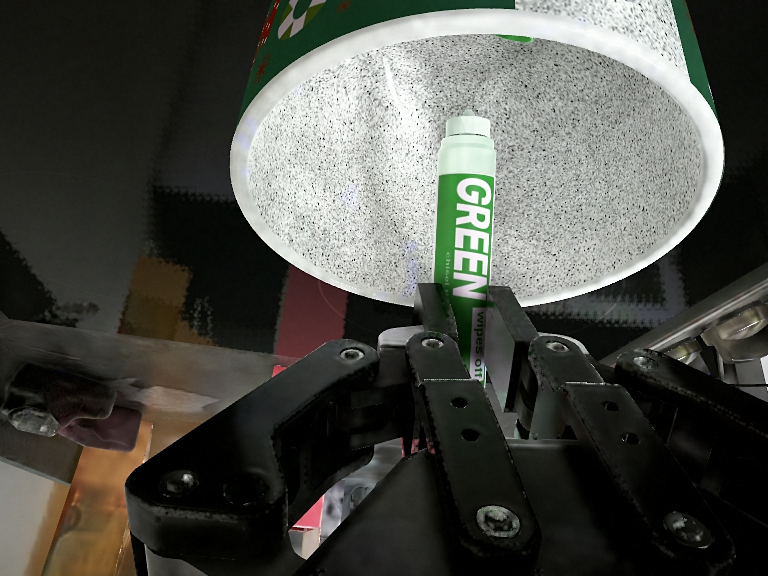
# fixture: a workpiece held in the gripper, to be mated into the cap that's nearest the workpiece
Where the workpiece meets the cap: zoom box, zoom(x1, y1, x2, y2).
zoom(320, 0, 710, 390)
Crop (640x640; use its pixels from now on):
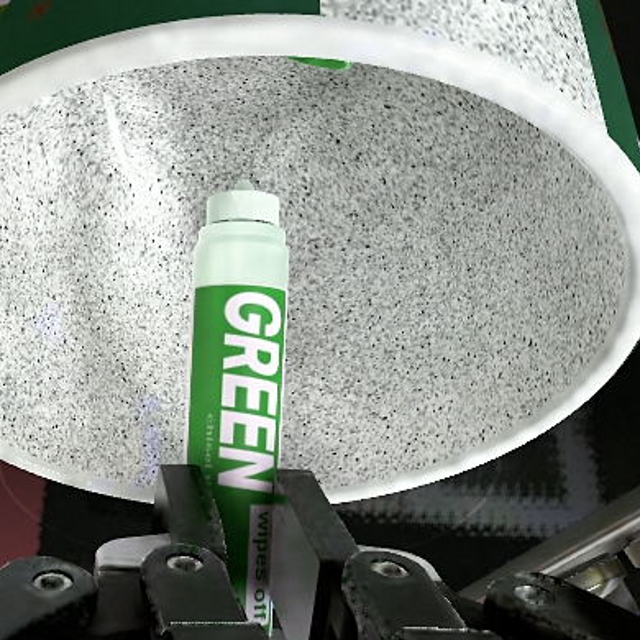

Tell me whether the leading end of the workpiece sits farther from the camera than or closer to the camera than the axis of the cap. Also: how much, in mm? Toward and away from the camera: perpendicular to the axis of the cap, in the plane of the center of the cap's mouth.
1 mm farther

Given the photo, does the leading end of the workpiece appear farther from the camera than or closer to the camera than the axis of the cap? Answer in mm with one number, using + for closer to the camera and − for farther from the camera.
-1

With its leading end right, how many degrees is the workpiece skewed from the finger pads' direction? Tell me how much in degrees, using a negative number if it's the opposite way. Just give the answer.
0

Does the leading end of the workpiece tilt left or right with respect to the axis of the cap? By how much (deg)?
14 deg left

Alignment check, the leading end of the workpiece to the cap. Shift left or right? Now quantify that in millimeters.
4 mm right

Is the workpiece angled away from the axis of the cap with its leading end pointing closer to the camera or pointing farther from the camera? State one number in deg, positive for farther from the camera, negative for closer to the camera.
13
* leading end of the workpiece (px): (244, 180)
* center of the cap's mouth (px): (307, 55)
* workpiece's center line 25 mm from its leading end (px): (237, 314)
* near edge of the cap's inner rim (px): (310, 47)
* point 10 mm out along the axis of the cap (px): (289, 113)
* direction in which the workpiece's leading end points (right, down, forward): [0.04, -1.00, -0.03]
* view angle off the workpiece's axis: 74 deg
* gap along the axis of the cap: 23 mm
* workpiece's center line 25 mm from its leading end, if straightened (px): (204, 310)
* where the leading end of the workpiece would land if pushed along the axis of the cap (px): (283, 50)
